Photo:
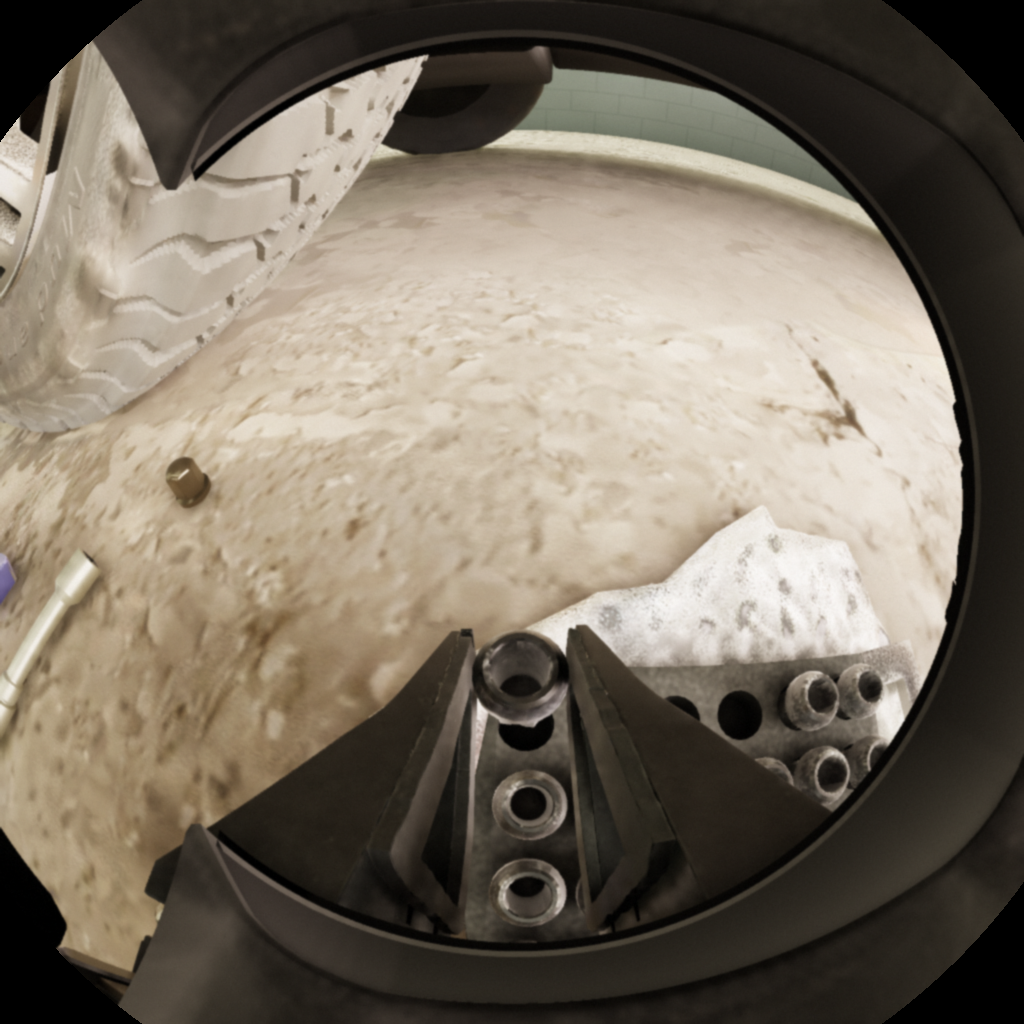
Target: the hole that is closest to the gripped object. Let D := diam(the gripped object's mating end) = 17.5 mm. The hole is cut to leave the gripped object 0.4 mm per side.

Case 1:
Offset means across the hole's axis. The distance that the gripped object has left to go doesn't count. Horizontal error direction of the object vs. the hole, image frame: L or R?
L
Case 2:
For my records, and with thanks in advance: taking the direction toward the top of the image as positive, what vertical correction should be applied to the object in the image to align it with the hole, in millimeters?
-2.3 mm
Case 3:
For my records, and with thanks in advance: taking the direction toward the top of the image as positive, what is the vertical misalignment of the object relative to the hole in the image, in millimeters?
+2.3 mm
